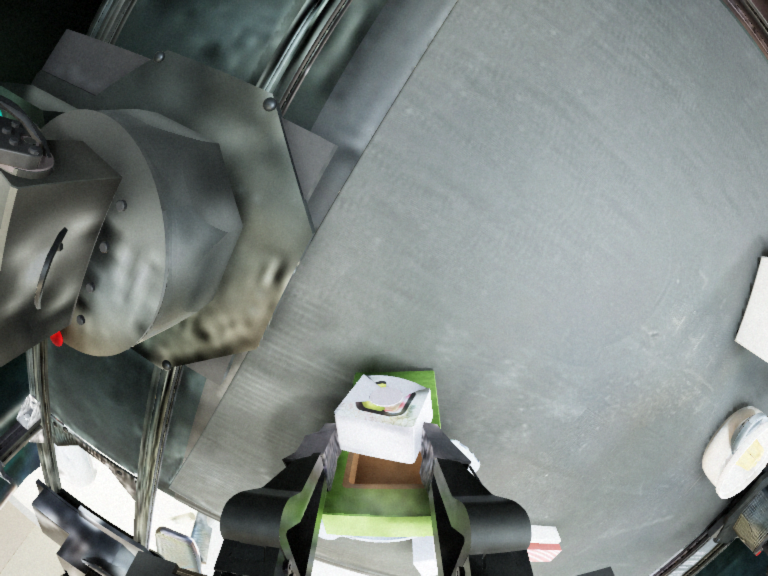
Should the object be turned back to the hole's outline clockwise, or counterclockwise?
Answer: counterclockwise

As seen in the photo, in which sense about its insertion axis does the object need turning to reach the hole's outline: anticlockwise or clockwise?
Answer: anticlockwise

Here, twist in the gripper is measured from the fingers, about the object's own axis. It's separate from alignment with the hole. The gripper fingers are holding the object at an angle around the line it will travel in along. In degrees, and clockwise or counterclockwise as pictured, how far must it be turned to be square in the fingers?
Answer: 19 degrees, counterclockwise

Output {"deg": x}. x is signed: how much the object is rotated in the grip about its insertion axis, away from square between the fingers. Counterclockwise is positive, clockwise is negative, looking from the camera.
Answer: {"deg": -19}
